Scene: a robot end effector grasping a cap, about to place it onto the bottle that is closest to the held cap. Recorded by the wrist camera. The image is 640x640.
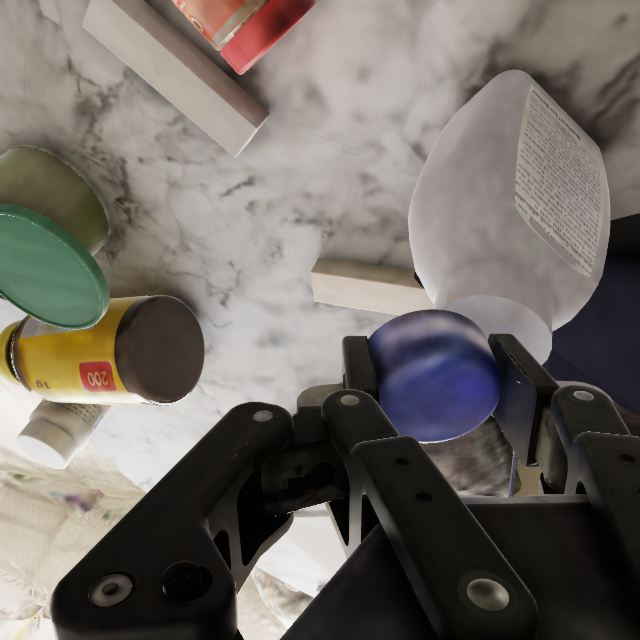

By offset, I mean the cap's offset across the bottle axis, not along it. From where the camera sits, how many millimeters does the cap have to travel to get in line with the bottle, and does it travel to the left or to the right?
17 mm, to the right

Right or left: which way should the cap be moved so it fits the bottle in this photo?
right

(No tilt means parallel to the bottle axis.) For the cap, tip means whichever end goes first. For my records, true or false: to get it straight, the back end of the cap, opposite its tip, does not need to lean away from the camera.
False

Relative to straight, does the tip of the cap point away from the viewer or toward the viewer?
away

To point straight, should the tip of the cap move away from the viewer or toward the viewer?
toward

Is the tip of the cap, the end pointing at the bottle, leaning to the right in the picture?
No

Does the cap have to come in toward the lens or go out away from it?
in

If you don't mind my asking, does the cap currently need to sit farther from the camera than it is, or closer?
closer

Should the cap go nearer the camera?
Yes
